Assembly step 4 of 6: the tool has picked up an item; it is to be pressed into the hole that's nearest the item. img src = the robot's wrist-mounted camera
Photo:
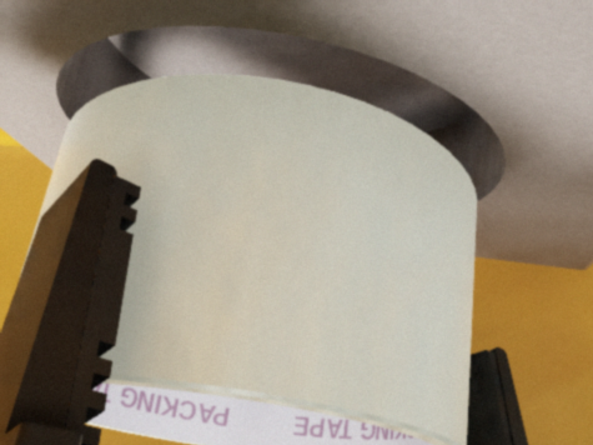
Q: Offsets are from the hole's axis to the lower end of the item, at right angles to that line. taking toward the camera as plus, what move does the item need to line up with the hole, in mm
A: +5.0 mm

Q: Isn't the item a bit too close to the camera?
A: No

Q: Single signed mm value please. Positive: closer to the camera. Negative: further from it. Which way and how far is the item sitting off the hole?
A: -5.0

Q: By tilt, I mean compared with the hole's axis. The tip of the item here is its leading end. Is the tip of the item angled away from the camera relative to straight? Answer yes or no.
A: yes
